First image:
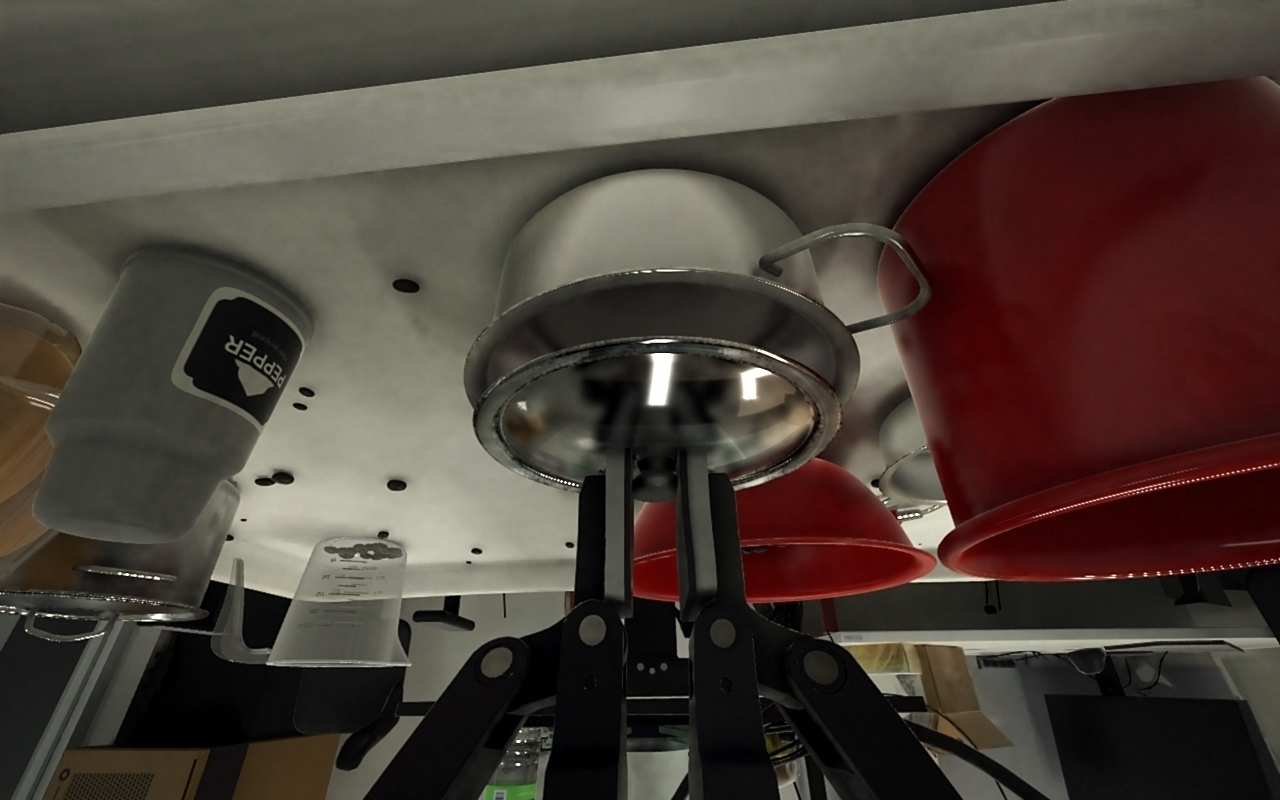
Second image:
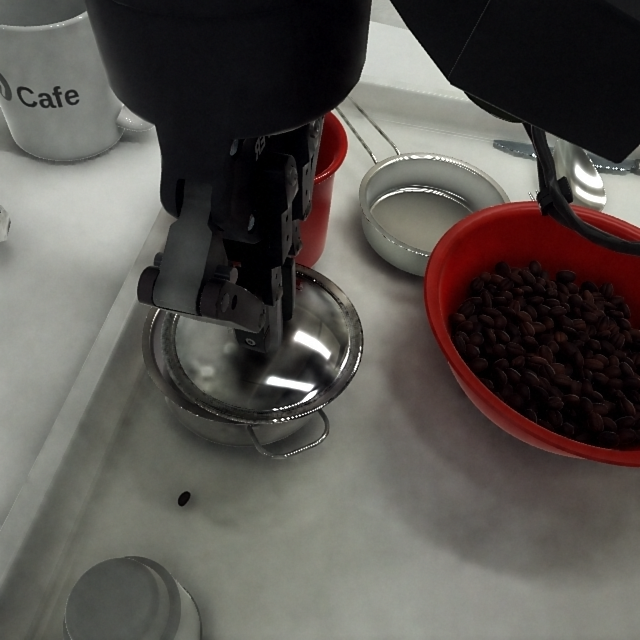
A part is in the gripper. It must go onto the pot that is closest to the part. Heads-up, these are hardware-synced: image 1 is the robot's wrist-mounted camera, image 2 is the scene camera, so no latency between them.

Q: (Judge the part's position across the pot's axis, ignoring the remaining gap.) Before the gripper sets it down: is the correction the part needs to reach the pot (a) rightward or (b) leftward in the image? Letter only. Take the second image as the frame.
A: b

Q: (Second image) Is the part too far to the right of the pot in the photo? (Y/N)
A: Y

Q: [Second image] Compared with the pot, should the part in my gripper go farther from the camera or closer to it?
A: It should go farther from the camera.

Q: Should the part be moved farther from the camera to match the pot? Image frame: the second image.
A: Yes

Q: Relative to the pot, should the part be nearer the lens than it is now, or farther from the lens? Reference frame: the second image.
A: Farther
